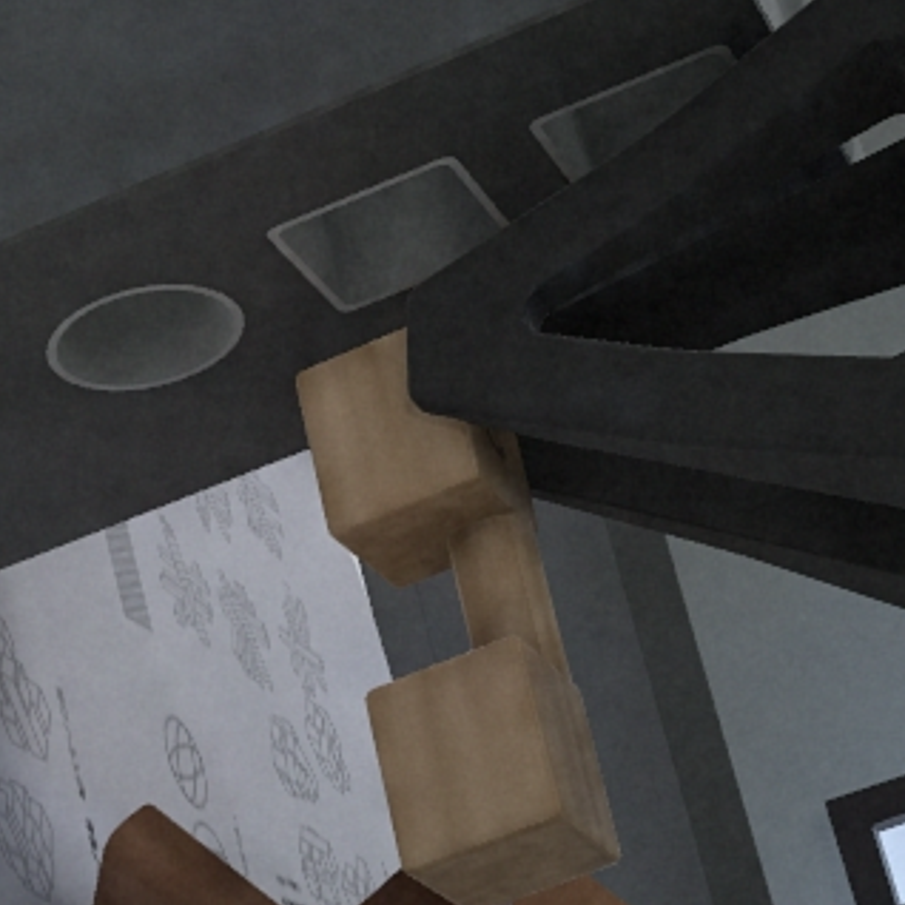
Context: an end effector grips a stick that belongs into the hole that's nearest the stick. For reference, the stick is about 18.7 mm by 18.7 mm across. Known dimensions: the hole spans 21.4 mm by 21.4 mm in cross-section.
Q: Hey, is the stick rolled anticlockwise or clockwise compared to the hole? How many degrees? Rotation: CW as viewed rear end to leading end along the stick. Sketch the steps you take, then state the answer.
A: Across its leading end, its midline runs from (325, 402) to (471, 342)
Matched to the hole, that would run from (324, 401) to (472, 343)
So it's rolled about 2° anticlockwise
Answer: Anticlockwise, 2°

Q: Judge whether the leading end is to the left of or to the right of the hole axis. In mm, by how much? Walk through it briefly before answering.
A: Leading end at (397, 372), hole at (395, 237)
Gap along the axis ≈ 14.7 mm
Pushed straight in, it lands at (370, 264)
Its miss has a component of 30.9 px to the left
Scale that way ≈ 8.64 px/mm
Offset = 30.9 / 8.64 = 3.6 mm
Answer: Left, 3.6 mm

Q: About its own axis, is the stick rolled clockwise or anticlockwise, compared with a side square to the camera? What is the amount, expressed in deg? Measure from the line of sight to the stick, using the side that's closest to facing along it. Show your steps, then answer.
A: Across its leading end, its midline runs from (325, 402) to (471, 342)
Square to the camera, that would run from (318, 391) to (477, 354)
So it's rolled about 18° anticlockwise
Answer: Anticlockwise, 18°

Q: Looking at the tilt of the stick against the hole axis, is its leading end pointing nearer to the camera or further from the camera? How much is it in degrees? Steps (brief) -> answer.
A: If it were straight, the stick would be seen about 62° from end-on
It's seen about 60° from end-on
Its rear end leans 62 - 60 = 2° nearer to the camera, so its leading end points further from the camera
Answer: Further, 2°

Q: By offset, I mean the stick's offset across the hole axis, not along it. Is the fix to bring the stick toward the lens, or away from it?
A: Toward the lens, 4.8 mm.

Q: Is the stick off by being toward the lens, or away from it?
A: Away from the lens, 4.8 mm.

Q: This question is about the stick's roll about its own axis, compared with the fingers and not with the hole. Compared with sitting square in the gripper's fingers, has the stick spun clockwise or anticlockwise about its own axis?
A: Anticlockwise

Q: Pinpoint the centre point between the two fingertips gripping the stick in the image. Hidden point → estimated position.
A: (437, 387)

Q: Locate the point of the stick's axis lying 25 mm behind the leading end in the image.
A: (442, 563)

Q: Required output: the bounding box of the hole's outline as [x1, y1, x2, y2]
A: [275, 161, 512, 307]
